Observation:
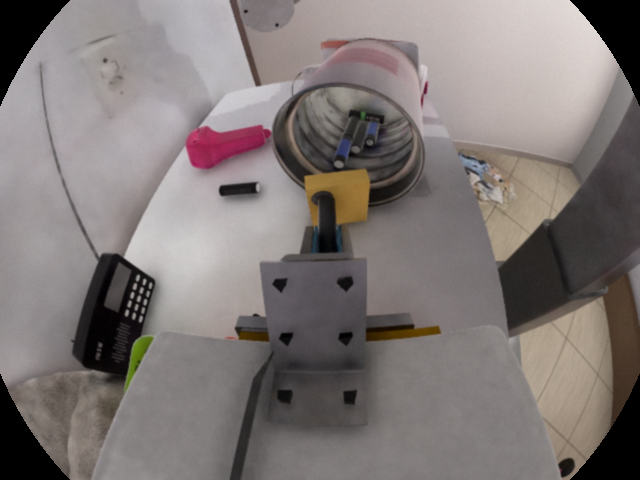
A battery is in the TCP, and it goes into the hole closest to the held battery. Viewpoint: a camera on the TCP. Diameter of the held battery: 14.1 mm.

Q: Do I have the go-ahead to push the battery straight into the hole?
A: Not yet. Tilt the battery's tail end 5° to the right and 7° nearer to the camera, pivoting on its leading end. Move the battery 3 mm to the left. Then push it straight in.
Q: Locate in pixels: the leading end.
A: (326, 199)
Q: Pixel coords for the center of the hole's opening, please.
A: (322, 198)
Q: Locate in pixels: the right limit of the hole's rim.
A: (332, 197)
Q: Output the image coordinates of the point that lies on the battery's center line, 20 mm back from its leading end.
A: (327, 220)
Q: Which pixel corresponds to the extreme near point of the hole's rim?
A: (321, 192)
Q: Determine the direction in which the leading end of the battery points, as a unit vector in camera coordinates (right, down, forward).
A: [-0.01, -0.91, 0.42]
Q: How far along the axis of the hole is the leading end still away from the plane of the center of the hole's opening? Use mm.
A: 1 mm
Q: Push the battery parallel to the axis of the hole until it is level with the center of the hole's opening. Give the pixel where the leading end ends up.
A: (326, 198)
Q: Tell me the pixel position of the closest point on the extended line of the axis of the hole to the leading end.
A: (322, 199)
